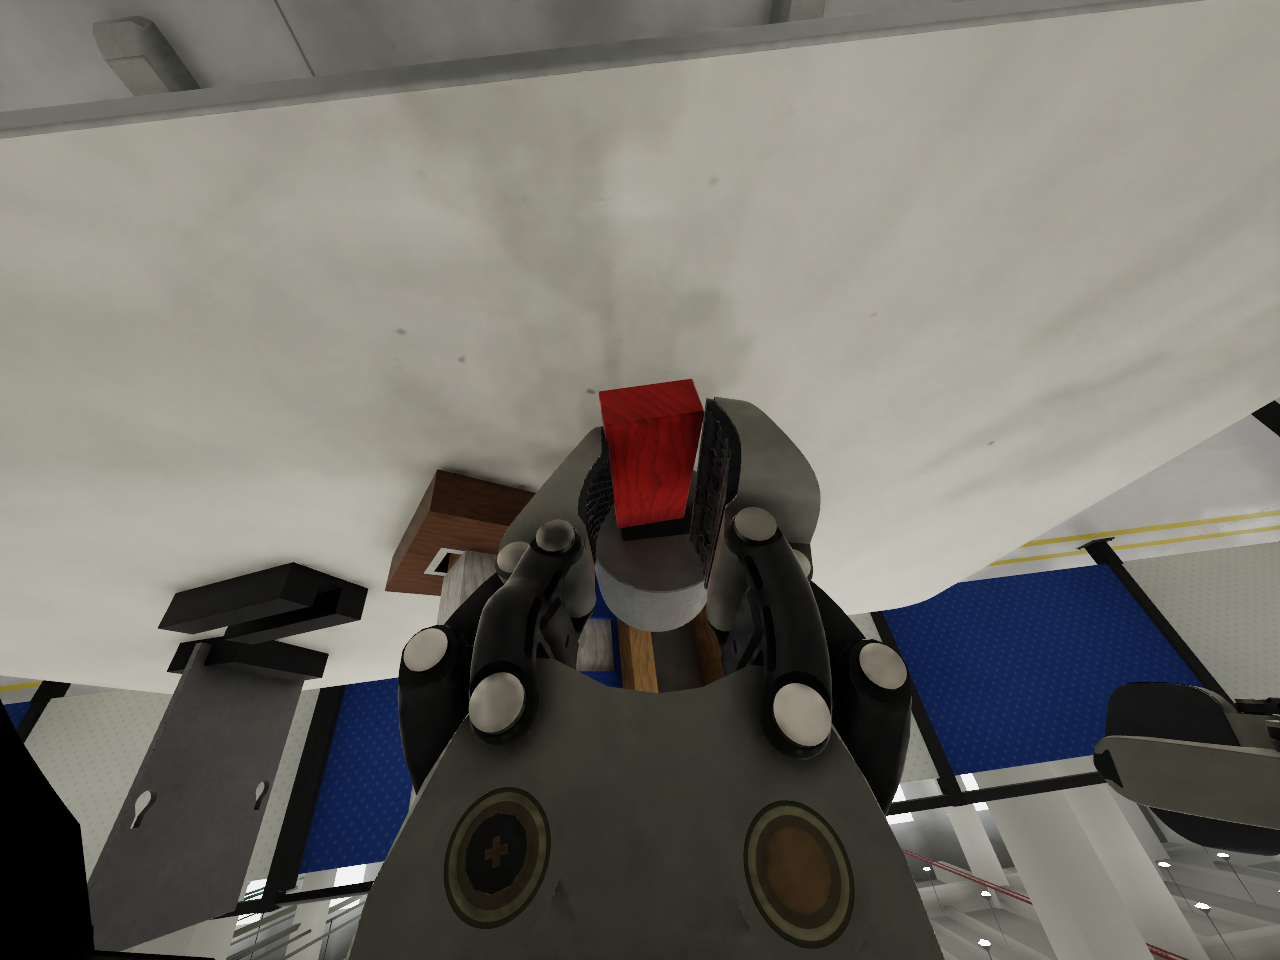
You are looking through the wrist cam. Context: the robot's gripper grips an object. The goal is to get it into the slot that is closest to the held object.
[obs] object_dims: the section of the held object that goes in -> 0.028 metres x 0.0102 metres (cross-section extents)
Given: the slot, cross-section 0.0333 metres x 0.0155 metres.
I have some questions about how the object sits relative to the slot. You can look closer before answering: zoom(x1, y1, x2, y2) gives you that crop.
zoom(560, 390, 790, 620)
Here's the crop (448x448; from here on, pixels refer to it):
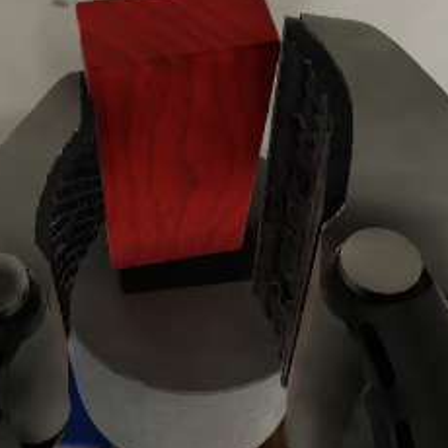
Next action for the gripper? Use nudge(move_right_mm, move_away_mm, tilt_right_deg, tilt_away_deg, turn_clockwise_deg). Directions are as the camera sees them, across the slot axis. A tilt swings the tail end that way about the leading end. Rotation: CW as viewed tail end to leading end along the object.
nudge(3.8, 0.5, 1, -1, 3)
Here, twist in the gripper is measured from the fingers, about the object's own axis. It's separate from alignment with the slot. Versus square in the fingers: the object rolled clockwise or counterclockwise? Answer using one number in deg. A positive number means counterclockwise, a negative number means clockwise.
+12
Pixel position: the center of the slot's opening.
[193, 253]
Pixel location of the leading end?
[175, 250]
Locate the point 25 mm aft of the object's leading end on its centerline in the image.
[175, 185]
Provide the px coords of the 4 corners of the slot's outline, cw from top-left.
[113, 230], [262, 215], [276, 277], [119, 294]
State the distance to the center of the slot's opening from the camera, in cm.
17.4 cm
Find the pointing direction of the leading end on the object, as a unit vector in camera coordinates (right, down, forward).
[0.02, 0.56, 0.83]
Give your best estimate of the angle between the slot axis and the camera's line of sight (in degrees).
28
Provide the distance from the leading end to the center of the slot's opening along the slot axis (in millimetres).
2.0
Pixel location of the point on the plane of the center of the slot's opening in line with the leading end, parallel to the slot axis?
[175, 254]
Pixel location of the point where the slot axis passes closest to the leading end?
[193, 249]
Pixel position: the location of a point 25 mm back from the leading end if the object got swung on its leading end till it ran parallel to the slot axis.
[178, 187]
